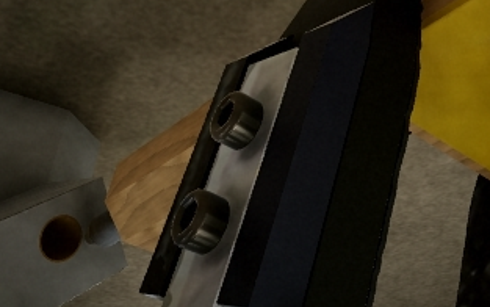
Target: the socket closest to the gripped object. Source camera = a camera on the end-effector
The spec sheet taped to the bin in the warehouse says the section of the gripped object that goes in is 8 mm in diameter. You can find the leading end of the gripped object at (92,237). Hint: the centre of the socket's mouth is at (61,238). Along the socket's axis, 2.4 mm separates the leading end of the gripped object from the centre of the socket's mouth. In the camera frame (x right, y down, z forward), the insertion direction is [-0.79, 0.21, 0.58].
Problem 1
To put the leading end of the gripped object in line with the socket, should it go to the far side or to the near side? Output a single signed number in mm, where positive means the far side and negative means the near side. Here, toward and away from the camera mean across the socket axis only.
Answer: -7.0
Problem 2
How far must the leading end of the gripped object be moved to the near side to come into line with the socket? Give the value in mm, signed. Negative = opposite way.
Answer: 7.0
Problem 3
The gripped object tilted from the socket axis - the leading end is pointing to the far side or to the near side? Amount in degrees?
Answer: 7° to the far side
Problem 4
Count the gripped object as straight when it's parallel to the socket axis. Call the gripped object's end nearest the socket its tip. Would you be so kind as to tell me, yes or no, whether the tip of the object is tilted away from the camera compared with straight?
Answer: Yes
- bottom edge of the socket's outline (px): (58,260)
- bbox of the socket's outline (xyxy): [41, 217, 80, 260]
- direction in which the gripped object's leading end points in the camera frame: [-0.69, 0.46, 0.56]
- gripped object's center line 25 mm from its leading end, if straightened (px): (153,235)
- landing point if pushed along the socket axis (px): (87,237)
